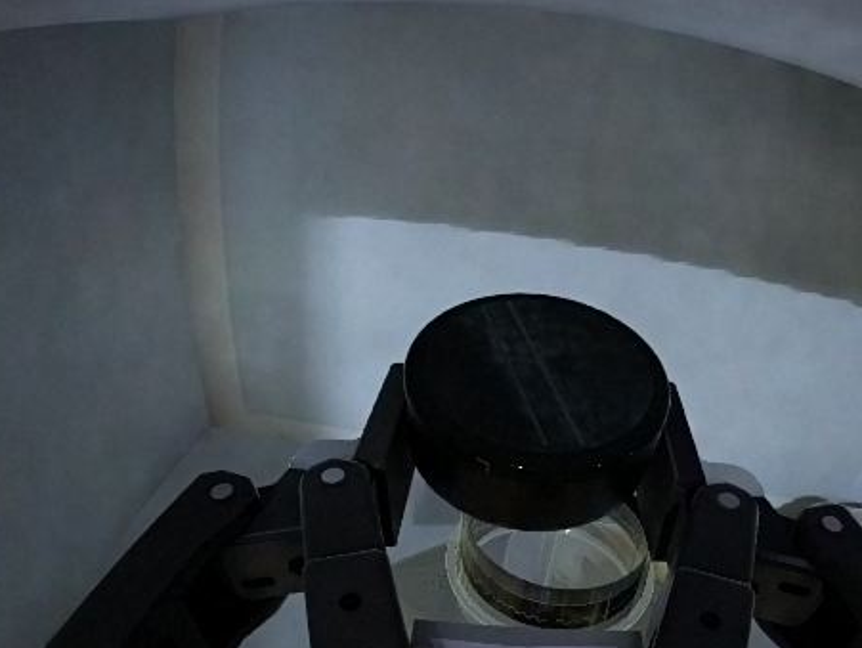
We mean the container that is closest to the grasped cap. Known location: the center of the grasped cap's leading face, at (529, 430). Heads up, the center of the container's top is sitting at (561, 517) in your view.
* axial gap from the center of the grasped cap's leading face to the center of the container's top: 23 mm
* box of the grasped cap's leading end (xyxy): [408, 353, 648, 533]
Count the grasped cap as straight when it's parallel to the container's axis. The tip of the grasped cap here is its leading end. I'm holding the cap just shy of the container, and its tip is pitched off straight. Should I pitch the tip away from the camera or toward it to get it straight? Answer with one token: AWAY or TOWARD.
TOWARD
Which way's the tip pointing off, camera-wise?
Away from the camera.
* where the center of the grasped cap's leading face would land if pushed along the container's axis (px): (519, 505)
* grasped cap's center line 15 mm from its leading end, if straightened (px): (538, 373)
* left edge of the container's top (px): (463, 499)
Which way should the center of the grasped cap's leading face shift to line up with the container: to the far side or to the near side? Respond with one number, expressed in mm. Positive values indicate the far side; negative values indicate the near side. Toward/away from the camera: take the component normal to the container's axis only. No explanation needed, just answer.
-2
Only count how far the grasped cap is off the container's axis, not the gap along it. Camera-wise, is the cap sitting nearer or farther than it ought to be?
farther
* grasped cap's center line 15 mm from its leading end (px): (537, 381)
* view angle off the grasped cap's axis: 44 degrees
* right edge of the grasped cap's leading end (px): (648, 453)
